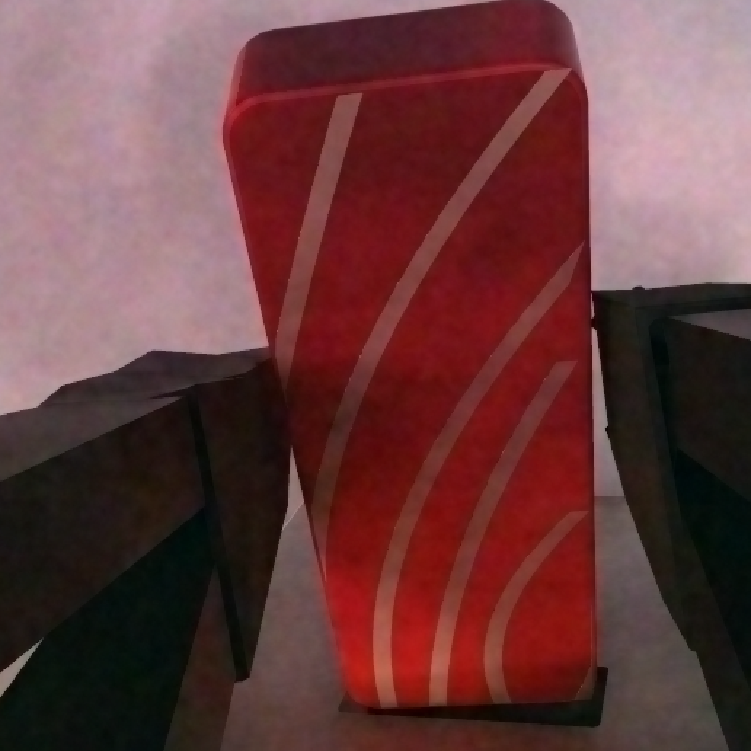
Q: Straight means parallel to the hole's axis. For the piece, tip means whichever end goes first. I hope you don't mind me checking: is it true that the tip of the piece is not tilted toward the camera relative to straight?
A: Yes

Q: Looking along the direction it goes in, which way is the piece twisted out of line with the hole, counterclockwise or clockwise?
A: It's twisted 10° counterclockwise out of line.

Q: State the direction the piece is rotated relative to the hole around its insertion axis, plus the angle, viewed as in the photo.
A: counterclockwise, 10°

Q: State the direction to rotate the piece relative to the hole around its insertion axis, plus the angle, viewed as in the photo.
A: clockwise, 10°
